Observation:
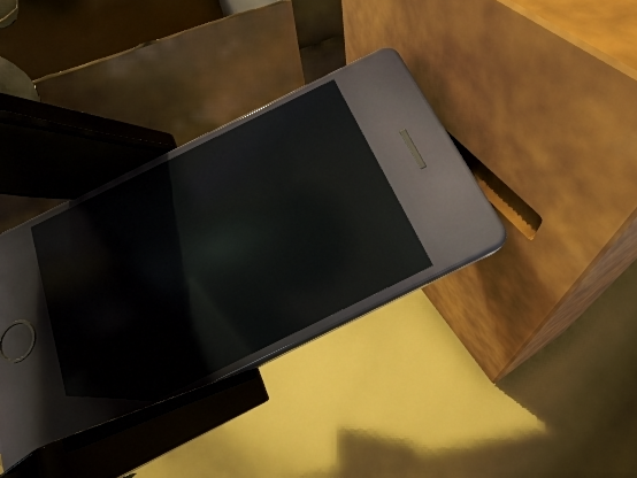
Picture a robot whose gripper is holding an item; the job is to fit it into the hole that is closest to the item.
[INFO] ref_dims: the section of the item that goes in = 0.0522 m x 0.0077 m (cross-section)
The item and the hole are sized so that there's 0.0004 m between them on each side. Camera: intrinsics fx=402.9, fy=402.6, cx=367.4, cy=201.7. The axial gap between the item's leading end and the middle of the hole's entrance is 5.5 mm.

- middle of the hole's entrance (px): [456, 154]
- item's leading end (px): [448, 139]
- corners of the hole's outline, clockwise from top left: [396, 84], [543, 218], [531, 241], [395, 109]
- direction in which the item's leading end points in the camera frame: [0.90, -0.44, 0.00]
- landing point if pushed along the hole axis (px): [468, 130]

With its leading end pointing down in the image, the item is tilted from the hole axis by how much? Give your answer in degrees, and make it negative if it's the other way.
-0.5

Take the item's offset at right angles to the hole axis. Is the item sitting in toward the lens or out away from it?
in

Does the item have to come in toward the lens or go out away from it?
out

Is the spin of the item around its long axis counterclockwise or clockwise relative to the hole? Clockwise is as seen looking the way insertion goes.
clockwise

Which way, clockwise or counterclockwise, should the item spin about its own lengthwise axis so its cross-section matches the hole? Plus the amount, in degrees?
counterclockwise, 17.0 degrees

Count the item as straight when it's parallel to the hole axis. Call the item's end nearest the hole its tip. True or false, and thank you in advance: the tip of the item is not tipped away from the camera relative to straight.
True

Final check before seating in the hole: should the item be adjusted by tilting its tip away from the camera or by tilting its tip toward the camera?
It should be adjusted by tilting its tip 17.8° away from the camera.
